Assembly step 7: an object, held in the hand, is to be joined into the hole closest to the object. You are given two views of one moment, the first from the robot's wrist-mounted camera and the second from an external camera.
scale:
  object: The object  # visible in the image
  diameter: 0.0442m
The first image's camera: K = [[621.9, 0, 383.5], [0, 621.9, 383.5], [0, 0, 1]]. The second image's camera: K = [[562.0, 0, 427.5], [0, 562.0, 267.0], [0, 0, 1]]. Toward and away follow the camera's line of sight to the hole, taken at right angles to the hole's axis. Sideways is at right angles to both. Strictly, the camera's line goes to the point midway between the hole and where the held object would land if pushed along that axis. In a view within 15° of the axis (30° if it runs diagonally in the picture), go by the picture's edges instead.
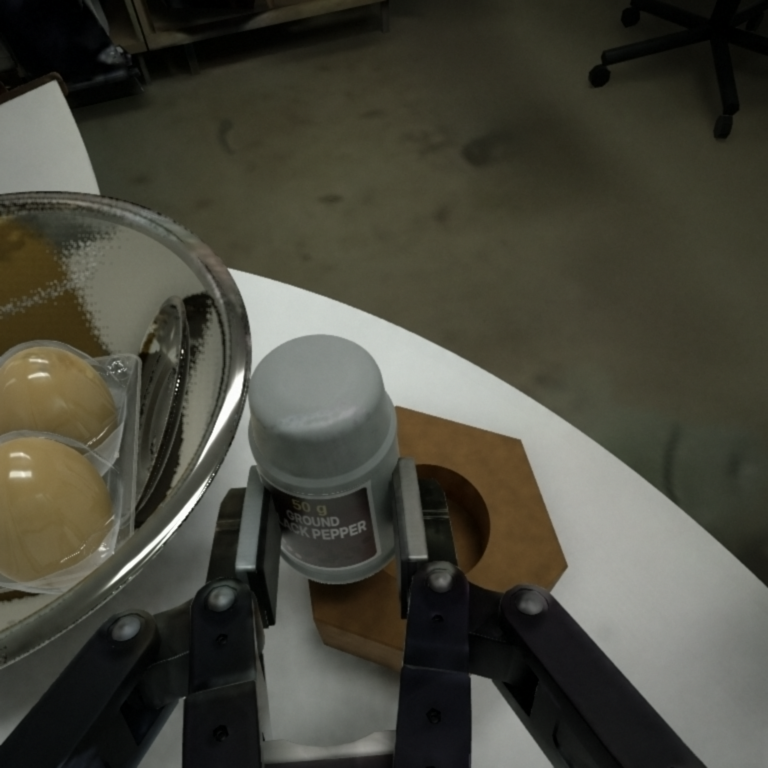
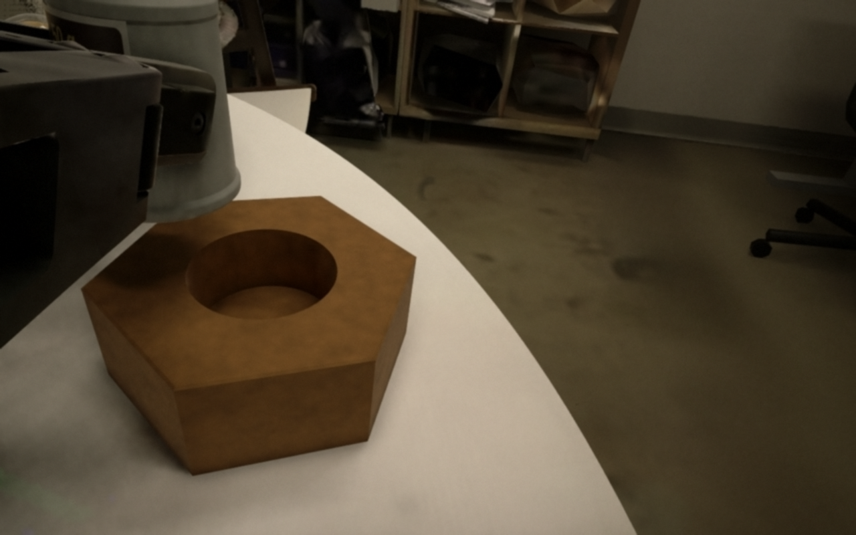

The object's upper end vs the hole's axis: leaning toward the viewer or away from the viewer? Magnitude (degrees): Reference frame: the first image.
away, 4°
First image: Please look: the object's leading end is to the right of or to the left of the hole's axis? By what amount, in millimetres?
left, 28 mm
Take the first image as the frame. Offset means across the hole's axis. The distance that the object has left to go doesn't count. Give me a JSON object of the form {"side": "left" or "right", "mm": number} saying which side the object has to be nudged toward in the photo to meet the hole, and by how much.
{"side": "right", "mm": 28}
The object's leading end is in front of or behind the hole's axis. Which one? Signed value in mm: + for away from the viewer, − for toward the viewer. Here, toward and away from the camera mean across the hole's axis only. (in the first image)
-7
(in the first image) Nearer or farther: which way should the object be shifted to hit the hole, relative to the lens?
Farther
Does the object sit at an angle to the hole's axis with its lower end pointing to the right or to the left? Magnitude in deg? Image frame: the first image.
right, 1°
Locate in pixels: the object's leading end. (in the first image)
(340,516)
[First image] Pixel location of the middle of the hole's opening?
(425,521)
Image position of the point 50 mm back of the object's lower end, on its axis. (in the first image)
(323,425)
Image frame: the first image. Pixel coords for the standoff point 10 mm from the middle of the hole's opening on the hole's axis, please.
(427,510)
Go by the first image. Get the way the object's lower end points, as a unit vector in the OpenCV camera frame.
[0.03, 0.63, 0.78]
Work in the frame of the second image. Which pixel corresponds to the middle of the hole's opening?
(263,269)
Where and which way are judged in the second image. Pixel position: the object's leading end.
(160,187)
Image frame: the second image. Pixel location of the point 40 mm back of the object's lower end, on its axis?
(142,42)
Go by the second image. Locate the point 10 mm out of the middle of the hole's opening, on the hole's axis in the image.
(262,243)
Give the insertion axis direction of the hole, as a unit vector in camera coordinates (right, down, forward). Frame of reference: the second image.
[-0.12, 0.79, 0.60]
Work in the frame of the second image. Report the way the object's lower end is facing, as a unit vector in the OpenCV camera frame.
[-0.14, 0.83, 0.54]
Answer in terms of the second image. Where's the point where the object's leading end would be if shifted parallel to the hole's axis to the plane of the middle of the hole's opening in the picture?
(173,253)
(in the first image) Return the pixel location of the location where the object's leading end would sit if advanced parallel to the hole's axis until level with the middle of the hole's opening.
(345,543)
